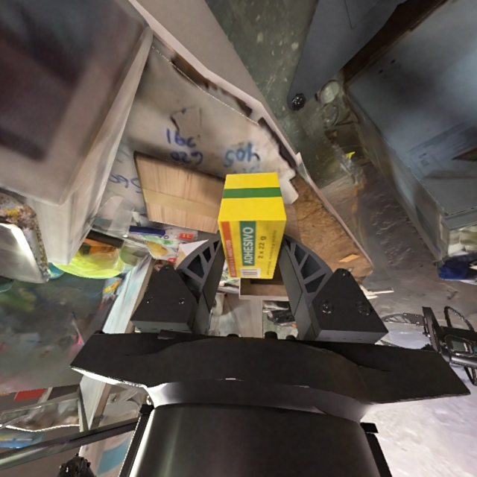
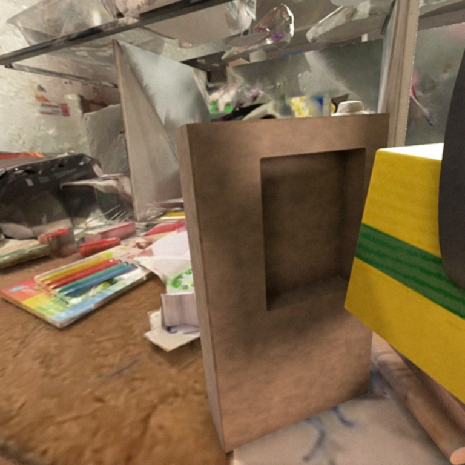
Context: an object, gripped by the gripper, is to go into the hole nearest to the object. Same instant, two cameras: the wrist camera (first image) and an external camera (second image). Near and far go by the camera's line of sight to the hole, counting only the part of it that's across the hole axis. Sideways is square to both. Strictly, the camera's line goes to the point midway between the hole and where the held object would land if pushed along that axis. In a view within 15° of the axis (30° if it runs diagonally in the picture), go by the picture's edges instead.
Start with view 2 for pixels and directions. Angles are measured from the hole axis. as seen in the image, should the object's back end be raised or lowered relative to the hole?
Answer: it should be raised.
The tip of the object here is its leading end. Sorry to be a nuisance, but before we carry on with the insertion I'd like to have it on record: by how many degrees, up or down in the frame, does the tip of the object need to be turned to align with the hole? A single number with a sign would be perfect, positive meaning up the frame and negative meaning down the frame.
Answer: -6°
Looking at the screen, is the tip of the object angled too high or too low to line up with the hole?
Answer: Too high
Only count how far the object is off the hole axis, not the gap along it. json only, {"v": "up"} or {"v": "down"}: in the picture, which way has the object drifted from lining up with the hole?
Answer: {"v": "up"}
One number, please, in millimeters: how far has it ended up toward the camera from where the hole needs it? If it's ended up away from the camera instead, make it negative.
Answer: -19.8 mm
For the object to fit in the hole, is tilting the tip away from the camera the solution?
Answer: Yes
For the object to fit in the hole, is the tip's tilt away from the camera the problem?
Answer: No
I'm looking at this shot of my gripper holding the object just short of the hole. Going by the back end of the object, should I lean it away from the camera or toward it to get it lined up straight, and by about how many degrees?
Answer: Toward the camera, 10°
